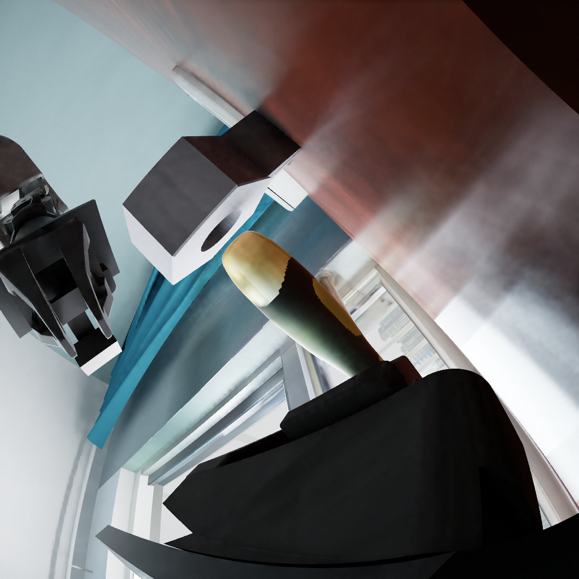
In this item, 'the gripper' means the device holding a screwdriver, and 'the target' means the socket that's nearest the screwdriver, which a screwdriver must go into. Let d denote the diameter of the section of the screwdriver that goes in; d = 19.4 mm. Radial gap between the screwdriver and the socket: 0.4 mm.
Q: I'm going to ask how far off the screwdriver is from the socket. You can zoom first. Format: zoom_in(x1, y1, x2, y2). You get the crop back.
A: zoom_in(120, 170, 380, 430)
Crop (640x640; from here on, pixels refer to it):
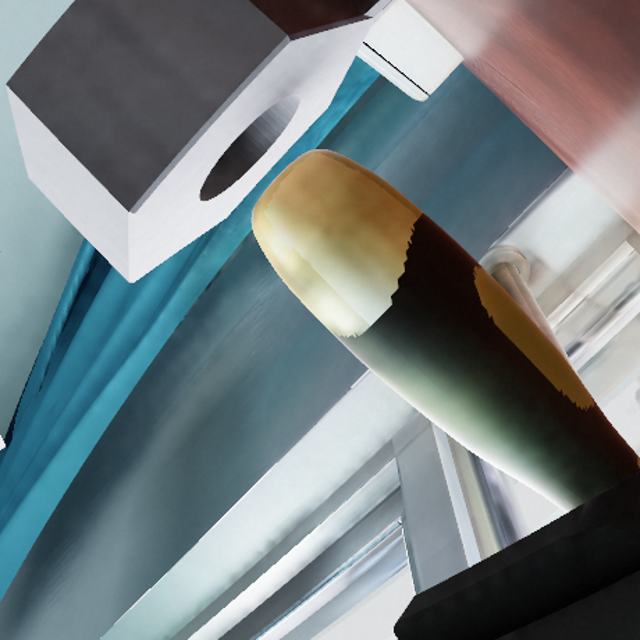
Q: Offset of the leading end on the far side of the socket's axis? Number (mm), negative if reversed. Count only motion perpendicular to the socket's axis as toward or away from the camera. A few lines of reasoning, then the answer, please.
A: Leading end at (276, 177), socket at (250, 148)
Gap along the axis ≈ 6.3 mm
Pushed straight in, it lands at (244, 146)
Its miss has a component of 5.9 px closer to the camera
Scale that way ≈ 1.6 px/mm
Offset = 5.9 / 1.6 = 3.7 mm
Final answer: -3.7
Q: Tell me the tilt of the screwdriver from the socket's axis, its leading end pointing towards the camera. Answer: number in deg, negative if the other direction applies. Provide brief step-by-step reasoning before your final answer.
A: If it were straight, the screwdriver would be seen about 80° from end-on
It's seen about 81° from end-on
Its rear end leans 81 - 80 = 1° farther from the camera, so its leading end points closer to the camera
Final answer: 1
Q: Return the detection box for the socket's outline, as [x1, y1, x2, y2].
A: [199, 94, 300, 201]
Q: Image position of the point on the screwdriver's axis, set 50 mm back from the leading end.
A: (539, 423)
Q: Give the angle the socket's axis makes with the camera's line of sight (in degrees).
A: 77°
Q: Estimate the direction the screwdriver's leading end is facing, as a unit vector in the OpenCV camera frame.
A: [-0.73, -0.68, -0.10]
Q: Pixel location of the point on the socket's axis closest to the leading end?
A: (282, 178)
